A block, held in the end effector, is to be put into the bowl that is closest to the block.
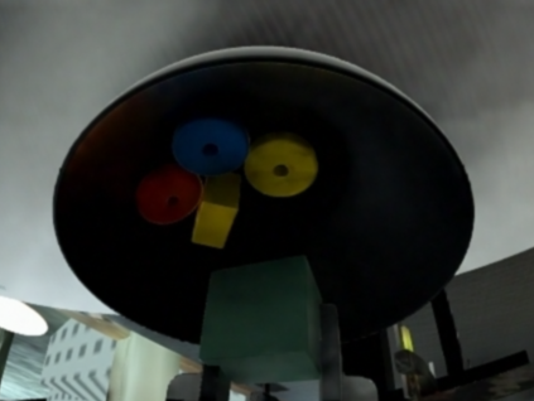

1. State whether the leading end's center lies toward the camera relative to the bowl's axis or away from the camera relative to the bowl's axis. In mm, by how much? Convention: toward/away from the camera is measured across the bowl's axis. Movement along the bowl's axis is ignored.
1 mm away
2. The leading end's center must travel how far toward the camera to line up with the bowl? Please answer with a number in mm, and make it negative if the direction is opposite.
1
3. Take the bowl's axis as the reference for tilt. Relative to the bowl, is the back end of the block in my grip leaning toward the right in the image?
No
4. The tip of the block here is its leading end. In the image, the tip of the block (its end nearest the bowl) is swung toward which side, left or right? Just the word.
right
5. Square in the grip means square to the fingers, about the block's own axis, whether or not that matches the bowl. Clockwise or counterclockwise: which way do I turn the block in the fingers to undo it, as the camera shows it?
clockwise
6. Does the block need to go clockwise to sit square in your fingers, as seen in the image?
Yes
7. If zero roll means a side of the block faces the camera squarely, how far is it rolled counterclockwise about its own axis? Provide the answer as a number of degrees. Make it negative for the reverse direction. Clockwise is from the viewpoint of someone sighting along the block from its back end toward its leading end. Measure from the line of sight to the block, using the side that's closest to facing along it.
20
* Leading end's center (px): [269, 284]
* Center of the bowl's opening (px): [262, 276]
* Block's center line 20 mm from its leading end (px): [267, 330]
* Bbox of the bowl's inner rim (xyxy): [56, 63, 470, 351]
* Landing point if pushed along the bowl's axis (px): [269, 277]
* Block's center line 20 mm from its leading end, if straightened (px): [269, 330]
